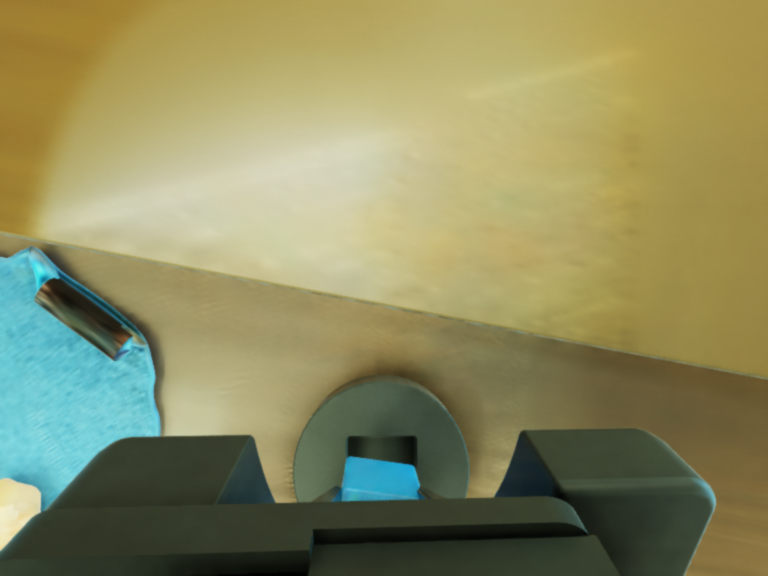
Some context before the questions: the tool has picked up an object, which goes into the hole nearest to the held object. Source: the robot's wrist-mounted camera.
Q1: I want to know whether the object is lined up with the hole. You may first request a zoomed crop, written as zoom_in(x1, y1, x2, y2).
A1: zoom_in(290, 400, 430, 540)
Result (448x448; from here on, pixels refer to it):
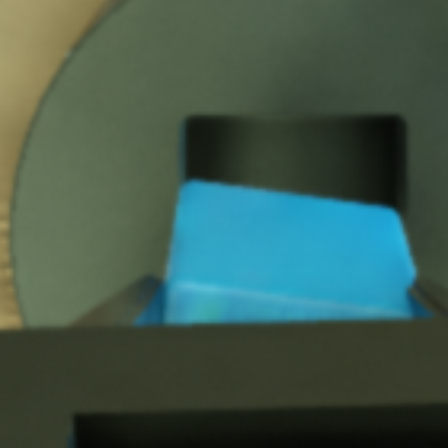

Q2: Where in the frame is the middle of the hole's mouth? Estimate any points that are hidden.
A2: (293,228)

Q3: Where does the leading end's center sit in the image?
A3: (275,299)

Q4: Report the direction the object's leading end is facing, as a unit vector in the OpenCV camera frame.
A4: [-0.04, 0.07, 1.00]

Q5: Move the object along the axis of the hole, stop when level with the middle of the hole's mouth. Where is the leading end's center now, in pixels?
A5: (275,239)

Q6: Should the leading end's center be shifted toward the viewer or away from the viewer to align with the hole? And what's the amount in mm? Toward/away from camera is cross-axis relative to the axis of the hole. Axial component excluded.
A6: toward, 2 mm

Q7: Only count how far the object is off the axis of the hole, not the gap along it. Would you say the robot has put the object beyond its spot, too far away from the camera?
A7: Yes

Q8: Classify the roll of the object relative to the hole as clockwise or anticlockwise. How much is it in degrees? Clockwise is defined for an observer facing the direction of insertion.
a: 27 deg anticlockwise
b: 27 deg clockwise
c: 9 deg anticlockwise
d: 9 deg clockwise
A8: d

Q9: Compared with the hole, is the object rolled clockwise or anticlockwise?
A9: clockwise
